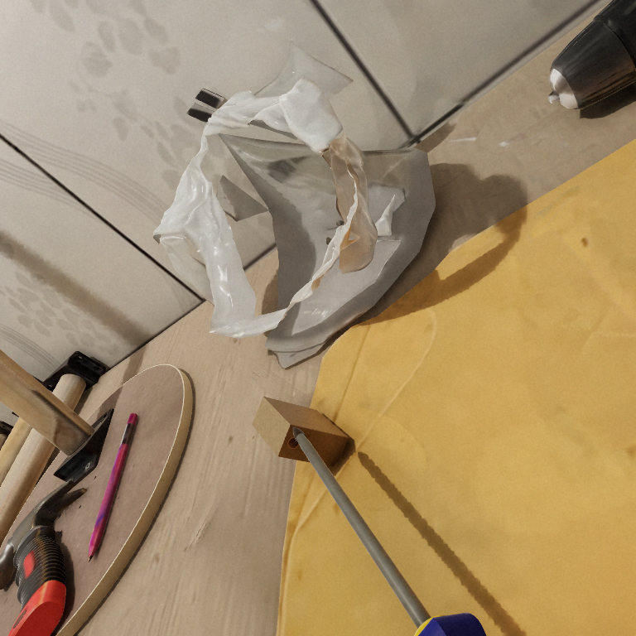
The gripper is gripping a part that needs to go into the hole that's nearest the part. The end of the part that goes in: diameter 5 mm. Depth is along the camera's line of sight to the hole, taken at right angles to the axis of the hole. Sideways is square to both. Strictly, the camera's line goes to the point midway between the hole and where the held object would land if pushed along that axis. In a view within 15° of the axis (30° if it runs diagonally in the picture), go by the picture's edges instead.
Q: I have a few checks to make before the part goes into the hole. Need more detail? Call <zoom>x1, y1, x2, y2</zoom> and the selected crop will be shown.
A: <zoom>260, 380, 360, 480</zoom>
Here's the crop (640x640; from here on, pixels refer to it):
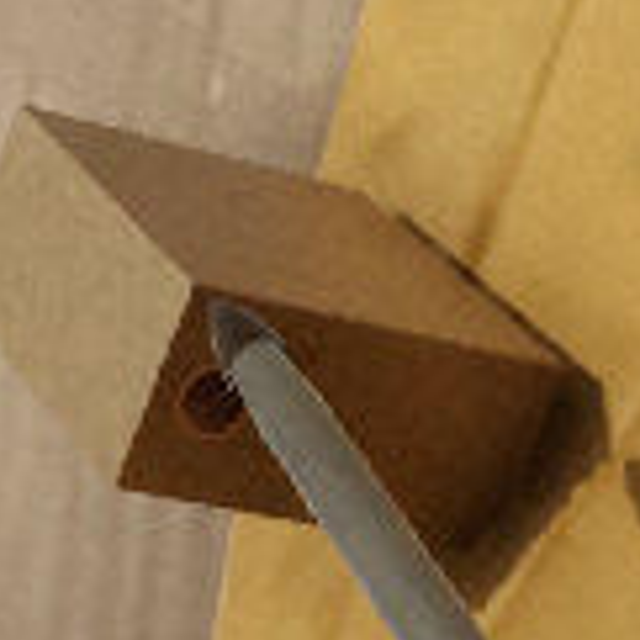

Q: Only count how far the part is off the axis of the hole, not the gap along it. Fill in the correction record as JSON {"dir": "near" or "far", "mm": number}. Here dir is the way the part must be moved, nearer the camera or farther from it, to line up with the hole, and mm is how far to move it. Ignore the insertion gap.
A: {"dir": "far", "mm": 7.8}

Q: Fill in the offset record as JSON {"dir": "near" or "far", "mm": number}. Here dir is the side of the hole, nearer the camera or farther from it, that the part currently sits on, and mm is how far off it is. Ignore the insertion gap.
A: {"dir": "near", "mm": 7.8}

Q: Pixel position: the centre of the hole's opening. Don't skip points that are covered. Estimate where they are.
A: (214, 401)

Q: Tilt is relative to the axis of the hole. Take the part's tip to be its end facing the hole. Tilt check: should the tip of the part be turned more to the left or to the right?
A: left

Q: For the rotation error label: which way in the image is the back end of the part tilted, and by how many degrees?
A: Left, 6°

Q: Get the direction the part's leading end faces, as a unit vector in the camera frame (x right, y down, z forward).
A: [-0.36, -0.28, 0.89]

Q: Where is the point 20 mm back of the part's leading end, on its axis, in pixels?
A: (307, 439)

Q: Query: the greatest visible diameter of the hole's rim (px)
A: 75 px

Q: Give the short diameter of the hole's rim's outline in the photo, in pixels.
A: 59 px

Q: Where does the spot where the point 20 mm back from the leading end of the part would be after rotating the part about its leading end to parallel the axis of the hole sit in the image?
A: (329, 420)

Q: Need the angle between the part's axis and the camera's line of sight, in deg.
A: 35°

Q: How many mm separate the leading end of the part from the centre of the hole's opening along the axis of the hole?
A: 2.2 mm

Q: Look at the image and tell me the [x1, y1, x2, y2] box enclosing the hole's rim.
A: [181, 366, 247, 435]

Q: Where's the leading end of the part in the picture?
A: (217, 306)

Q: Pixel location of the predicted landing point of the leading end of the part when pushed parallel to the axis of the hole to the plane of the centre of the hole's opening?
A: (206, 294)
